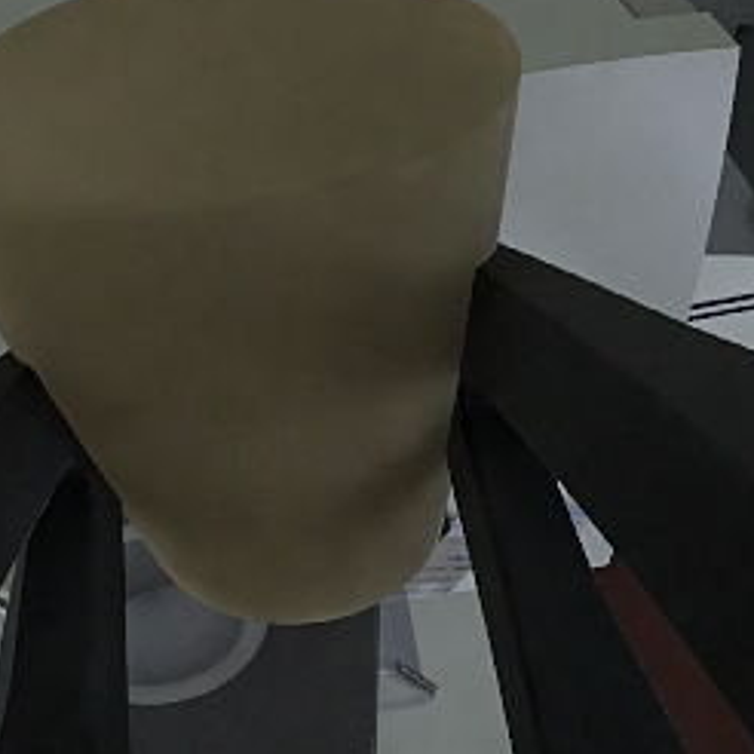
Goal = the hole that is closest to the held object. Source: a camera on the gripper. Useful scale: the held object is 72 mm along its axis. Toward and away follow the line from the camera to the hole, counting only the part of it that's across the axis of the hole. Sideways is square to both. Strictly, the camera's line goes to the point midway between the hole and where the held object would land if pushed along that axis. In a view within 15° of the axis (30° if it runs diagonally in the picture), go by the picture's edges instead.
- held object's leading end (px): x=295, y=513
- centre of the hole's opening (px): x=149, y=609
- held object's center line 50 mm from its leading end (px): x=243, y=266
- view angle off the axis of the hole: 22°
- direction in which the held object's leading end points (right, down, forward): [0.11, 0.53, 0.84]
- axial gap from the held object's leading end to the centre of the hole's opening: 58.6 mm
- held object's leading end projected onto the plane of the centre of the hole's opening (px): x=312, y=618
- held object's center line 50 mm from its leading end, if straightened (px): x=256, y=276
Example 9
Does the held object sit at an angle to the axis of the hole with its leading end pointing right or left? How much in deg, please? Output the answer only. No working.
0°
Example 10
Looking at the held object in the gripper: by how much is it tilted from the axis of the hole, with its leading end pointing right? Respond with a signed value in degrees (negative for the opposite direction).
0
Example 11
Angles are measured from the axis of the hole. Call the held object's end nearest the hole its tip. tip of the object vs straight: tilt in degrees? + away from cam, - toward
-2°
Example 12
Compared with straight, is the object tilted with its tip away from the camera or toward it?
It's tilted with its tip toward the camera.
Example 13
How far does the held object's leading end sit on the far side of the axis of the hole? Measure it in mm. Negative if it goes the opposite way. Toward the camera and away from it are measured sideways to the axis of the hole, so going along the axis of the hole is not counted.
-20.5
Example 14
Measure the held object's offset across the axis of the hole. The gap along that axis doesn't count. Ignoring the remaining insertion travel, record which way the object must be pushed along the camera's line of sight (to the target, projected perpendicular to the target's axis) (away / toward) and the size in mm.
Away, 20.5 mm
